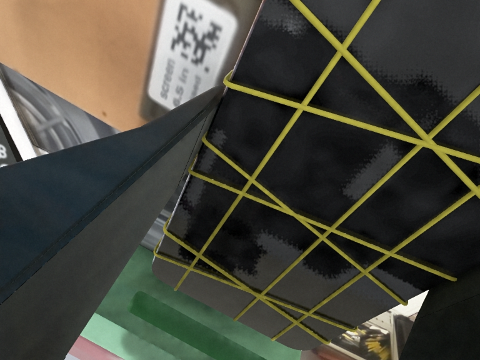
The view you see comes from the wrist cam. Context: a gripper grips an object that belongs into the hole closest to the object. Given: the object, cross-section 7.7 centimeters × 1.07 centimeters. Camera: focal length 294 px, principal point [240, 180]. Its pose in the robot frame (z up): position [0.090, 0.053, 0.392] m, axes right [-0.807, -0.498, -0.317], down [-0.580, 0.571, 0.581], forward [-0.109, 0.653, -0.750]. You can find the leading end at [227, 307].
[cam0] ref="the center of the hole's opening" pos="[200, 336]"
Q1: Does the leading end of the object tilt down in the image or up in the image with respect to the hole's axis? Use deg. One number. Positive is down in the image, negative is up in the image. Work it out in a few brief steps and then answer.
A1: Leading end at [227, 307]
50 mm back along its center line: [284, 249]
If it were straight, that would be at [281, 250]
The difference has a component of 1.7 px up in the image
At about 2.75 px/mm, that's 1.7 / 2.75 = 0.6 mm
Its back end leans asin(0.6 / 50) = 1° that way, so its leading end points down in the image
Final answer: 1
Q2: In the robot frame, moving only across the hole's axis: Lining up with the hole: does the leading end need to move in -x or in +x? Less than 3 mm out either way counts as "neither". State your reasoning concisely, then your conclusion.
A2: Move right ≈ -2.5 mm, along [-0.93, -0.14, -0.34]
Move down in the image ≈ 3.0 mm, along [-0.34, -0.05, 0.94]
x: -2.5 × -0.93 + 3.0 × -0.34 = 1.3 mm
Final answer: neither
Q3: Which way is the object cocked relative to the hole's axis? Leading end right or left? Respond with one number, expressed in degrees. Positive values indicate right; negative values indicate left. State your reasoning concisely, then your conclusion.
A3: Leading end at [227, 307]
50 mm back along its center line: [284, 249]
If it were straight, that would be at [281, 250]
The difference has a component of 3.3 px right
At about 2.83 px/mm, that's 3.3 / 2.83 = 1.2 mm
Its back end leans asin(1.2 / 50) = 1° that way, so its leading end points left
Final answer: -1
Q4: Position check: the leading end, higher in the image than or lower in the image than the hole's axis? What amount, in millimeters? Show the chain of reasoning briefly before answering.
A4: Leading end at [227, 307], hole at [200, 336]
Gap along the axis ≈ 32.2 mm
Pushed straight in, it lands at [205, 330]
Its miss has a component of 6.6 px up in the image
Scale that way ≈ 2.16 px/mm
Offset = 6.6 / 2.16 = 3.1 mm
Final answer: Higher, 3.1 mm
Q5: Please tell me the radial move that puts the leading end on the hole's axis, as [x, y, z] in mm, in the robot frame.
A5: [1.3, 0.2, 3.7]
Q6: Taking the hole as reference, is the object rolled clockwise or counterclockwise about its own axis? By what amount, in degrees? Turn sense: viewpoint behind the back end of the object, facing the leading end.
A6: Counterclockwise, 2 degrees
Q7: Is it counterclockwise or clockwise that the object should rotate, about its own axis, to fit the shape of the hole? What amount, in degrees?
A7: Clockwise, 2 degrees
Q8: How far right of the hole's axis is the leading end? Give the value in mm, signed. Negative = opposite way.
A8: 2.5
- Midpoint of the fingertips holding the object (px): [327, 197]
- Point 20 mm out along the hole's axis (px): [213, 323]
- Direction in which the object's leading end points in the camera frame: [-0.39, 0.65, 0.65]
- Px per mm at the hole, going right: 2.0
